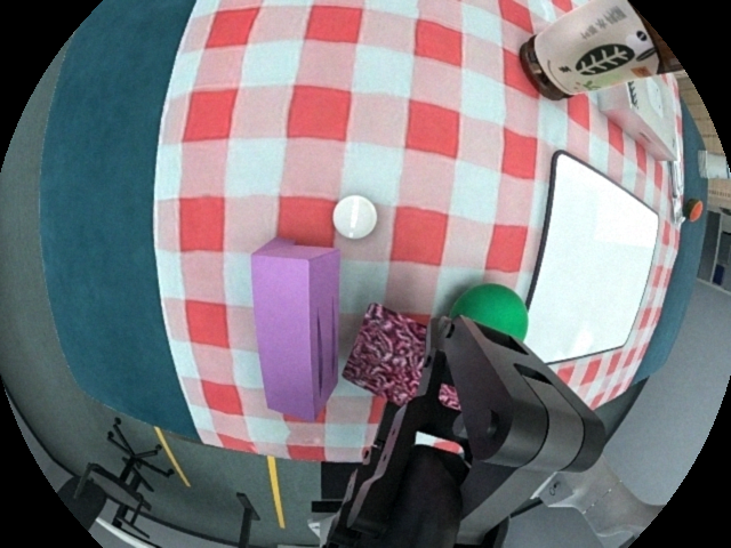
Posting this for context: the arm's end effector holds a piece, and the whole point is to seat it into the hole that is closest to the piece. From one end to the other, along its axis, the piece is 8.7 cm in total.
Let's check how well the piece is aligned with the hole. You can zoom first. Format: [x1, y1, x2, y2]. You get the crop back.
[310, 260, 480, 430]
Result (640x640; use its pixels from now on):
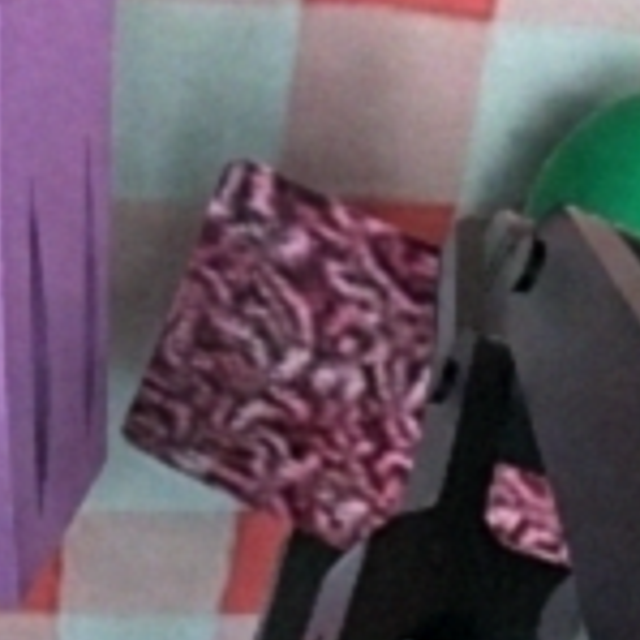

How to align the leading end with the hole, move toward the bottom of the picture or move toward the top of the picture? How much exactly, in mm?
Down, 0.4 mm
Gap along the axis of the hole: 13.4 mm
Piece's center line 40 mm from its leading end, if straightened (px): (426,339)

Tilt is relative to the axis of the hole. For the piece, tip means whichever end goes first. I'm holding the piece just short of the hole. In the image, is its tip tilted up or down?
Up

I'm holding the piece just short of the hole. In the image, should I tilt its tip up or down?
Down
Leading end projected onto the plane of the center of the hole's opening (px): (91,289)
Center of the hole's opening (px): (90,292)

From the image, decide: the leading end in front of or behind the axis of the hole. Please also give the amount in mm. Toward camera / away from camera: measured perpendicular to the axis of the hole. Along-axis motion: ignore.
Hard to tell from this view: probably between 8.0 mm in front and 2.0 mm behind. A closer look or another angle would help.
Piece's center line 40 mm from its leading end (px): (402,414)
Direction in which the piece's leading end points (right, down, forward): [-0.89, -0.40, 0.23]
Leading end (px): (171,303)
